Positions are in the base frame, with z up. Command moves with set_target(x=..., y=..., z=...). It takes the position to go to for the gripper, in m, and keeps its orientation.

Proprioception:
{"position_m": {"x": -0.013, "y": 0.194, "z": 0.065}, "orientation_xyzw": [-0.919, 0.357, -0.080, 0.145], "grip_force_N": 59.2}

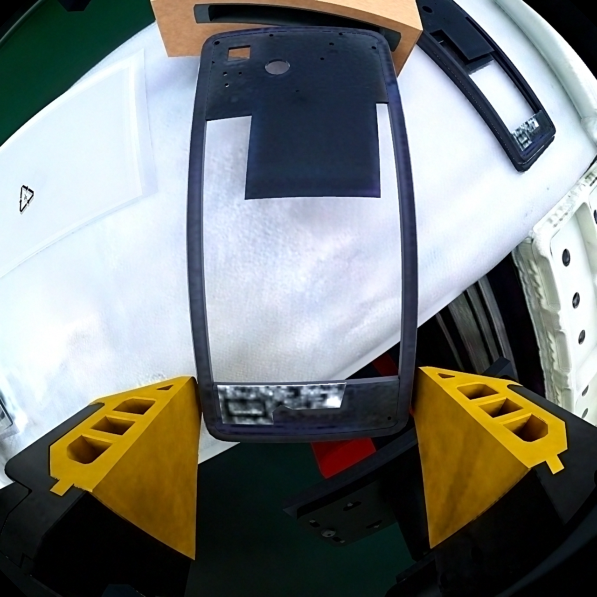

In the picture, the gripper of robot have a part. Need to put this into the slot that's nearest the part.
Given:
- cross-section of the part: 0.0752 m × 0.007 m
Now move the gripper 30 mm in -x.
set_target(x=-0.043, y=0.194, z=0.065)
